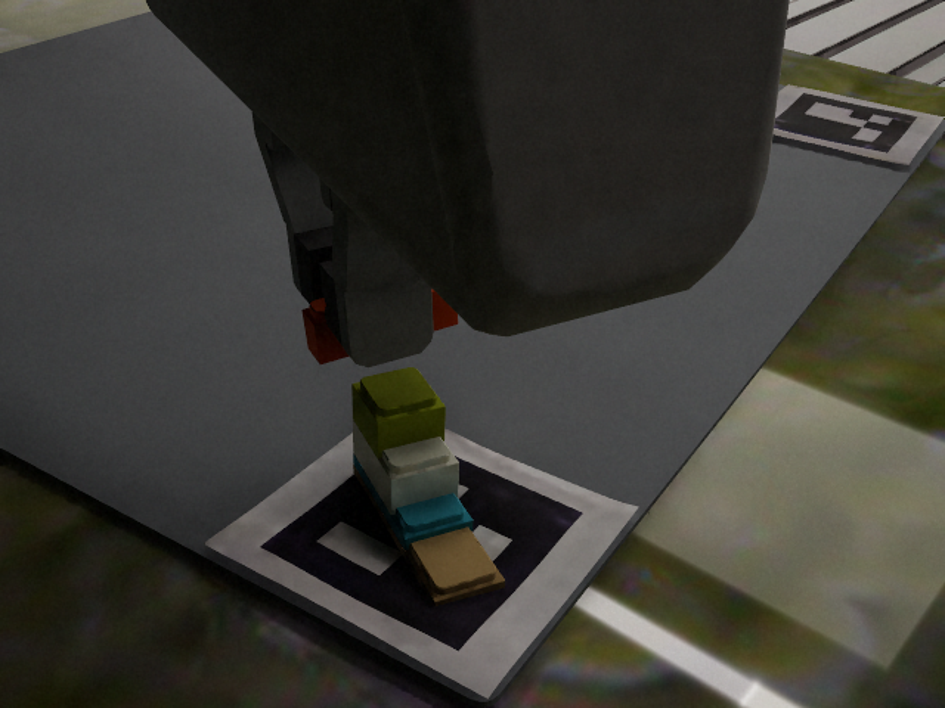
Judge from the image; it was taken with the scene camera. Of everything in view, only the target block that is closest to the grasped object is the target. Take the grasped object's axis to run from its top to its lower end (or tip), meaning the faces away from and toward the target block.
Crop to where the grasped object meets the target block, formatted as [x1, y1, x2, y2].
[290, 230, 490, 430]
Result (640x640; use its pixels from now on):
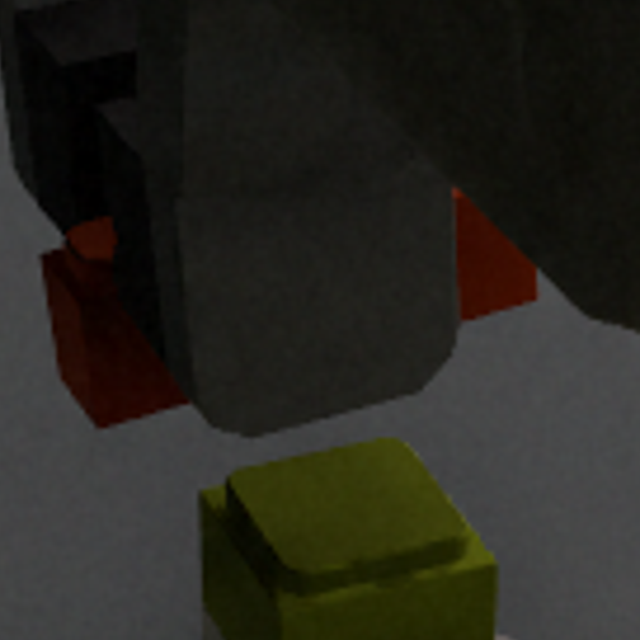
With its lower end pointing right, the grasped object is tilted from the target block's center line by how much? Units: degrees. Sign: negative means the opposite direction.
6
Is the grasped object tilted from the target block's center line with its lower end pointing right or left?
right
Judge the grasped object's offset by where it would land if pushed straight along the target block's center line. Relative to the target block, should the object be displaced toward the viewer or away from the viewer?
Toward the viewer
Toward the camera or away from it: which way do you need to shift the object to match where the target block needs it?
Toward
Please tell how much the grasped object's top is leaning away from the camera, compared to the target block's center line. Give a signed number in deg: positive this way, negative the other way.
1
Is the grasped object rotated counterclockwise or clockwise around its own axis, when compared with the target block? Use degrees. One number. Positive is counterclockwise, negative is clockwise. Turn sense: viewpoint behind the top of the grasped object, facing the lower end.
1
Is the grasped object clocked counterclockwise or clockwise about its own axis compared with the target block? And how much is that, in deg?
1° counterclockwise
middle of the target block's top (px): (346,501)
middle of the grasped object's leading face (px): (301,339)
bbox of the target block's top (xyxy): [215, 430, 481, 578]
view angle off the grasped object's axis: 60°
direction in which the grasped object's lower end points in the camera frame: [0.06, 0.85, 0.52]
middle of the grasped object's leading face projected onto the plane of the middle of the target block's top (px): (302,471)
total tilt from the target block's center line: 6°
